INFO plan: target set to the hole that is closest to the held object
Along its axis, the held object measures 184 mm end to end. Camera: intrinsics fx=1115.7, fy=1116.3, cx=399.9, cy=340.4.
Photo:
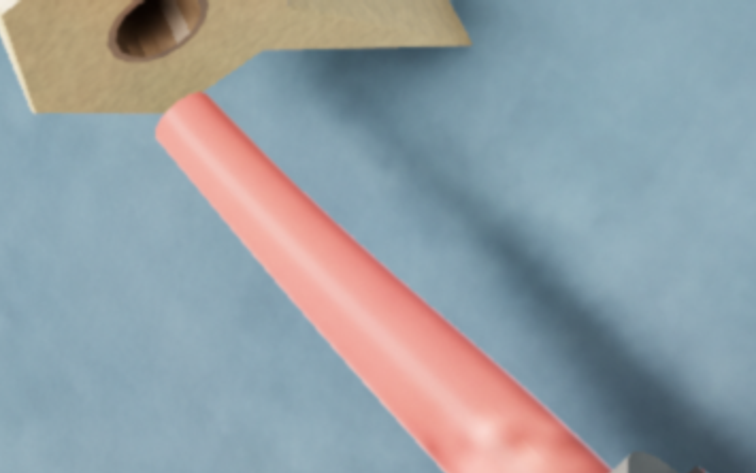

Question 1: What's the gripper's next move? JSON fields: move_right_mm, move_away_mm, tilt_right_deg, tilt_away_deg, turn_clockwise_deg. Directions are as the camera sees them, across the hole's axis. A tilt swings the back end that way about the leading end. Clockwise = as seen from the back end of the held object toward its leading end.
{"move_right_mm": 2.0, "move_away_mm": -3.4, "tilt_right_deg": -17, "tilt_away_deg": -5, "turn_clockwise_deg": 0}
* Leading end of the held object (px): (181, 117)
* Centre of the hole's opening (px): (158, 25)
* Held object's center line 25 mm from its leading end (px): (321, 268)
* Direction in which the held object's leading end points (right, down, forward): [-0.67, -0.72, 0.17]
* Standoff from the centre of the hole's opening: 0.0104 m
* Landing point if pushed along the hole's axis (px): (149, 47)
